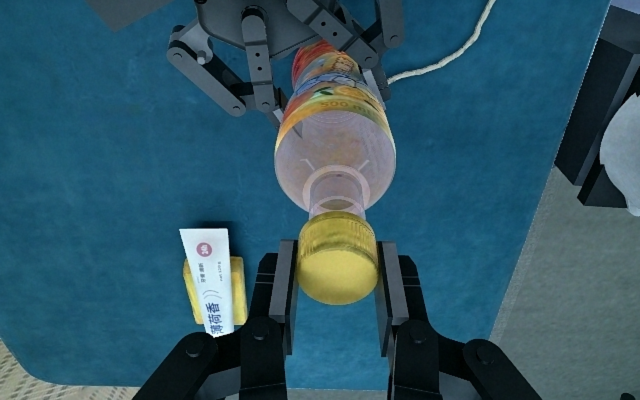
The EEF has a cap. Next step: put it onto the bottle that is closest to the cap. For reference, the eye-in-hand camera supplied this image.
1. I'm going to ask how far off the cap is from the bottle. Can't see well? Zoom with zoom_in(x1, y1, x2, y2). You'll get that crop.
zoom_in(240, 160, 390, 310)
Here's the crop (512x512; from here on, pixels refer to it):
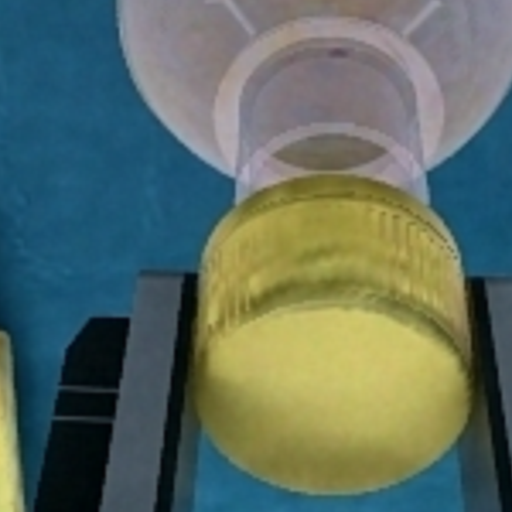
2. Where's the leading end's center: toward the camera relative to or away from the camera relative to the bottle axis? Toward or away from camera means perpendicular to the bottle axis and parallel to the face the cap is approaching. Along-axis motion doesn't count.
toward
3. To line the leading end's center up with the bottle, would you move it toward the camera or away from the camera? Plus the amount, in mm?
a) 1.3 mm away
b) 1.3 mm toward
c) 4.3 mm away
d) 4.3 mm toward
c
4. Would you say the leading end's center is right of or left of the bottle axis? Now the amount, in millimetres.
0.3 mm left
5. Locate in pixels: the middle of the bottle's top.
(331, 203)
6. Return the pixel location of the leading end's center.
(330, 281)
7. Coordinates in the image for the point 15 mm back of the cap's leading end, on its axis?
(332, 369)
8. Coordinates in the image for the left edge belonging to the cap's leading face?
(200, 283)
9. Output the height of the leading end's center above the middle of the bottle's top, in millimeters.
20.9
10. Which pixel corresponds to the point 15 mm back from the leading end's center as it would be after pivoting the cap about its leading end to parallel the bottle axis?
(332, 370)
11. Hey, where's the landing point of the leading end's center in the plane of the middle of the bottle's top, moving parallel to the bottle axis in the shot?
(328, 176)
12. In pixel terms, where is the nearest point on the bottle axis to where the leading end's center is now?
(333, 309)
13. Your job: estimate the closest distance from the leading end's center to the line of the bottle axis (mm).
4.3
